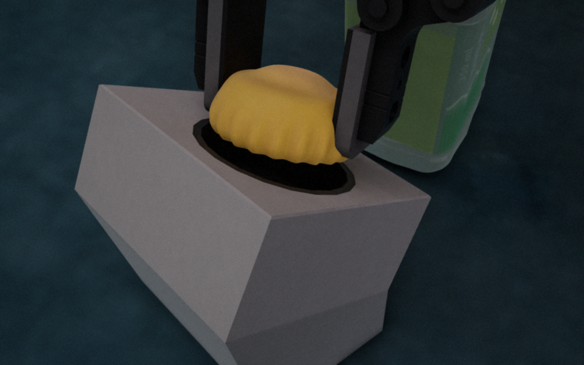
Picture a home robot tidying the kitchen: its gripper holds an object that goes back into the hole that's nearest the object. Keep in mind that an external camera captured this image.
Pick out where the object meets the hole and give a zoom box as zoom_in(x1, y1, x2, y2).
zoom_in(140, 10, 400, 270)
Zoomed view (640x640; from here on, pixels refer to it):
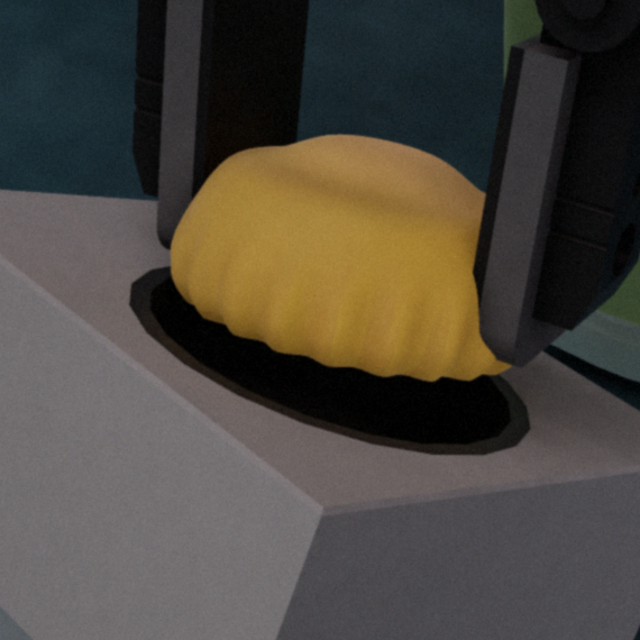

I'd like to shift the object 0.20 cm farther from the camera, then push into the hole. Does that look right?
No. That move goes the wrong way. Tilt the object's rear end 6.9° right and 2.9° closer to the camera, pivoting on its leading end. Move the object 0.20 cm closer to the camera. Then slide it straight in.
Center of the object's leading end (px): x=347, y=323
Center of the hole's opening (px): x=333, y=351
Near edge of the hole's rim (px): x=310, y=416
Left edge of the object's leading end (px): x=175, y=283
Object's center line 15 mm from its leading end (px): x=373, y=208
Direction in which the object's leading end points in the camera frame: [-0.21, 0.93, 0.31]
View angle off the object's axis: 75.5°
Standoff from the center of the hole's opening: 0.35 cm
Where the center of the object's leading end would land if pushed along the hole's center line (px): x=338, y=348
